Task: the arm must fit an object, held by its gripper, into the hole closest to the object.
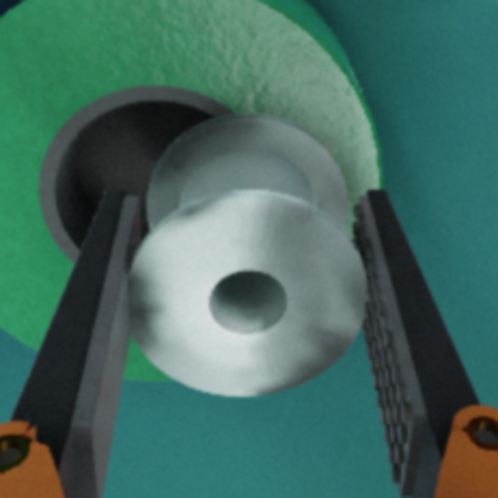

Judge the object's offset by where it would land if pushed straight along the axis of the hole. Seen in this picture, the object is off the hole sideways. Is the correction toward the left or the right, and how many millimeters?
Toward the left, 22 mm
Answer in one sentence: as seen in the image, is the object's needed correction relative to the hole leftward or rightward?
Its needed correction is leftward.
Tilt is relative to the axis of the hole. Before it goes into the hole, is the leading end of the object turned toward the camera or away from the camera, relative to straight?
toward
